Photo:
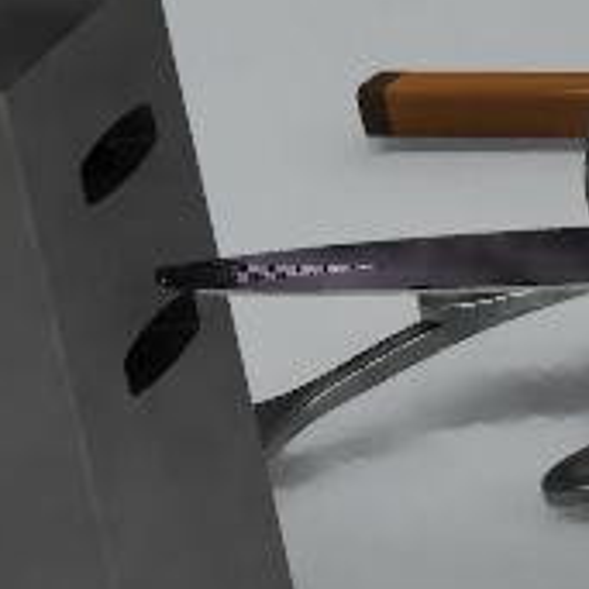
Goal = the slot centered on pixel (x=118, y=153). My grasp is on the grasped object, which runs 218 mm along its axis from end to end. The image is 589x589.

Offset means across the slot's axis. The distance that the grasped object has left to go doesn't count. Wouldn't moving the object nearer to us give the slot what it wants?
No
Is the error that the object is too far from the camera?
No
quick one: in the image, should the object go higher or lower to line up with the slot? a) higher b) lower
a
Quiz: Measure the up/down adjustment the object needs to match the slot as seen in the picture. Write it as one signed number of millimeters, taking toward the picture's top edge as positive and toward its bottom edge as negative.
+13.5 mm
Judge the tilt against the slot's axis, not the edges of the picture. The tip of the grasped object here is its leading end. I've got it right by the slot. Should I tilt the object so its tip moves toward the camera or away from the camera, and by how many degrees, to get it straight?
Tip away from the camera, 2°
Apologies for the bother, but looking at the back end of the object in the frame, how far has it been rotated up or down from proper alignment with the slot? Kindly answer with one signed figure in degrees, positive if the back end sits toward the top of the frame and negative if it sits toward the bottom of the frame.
-2°
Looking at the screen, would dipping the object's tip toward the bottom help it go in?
Yes
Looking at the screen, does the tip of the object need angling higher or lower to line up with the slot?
Lower
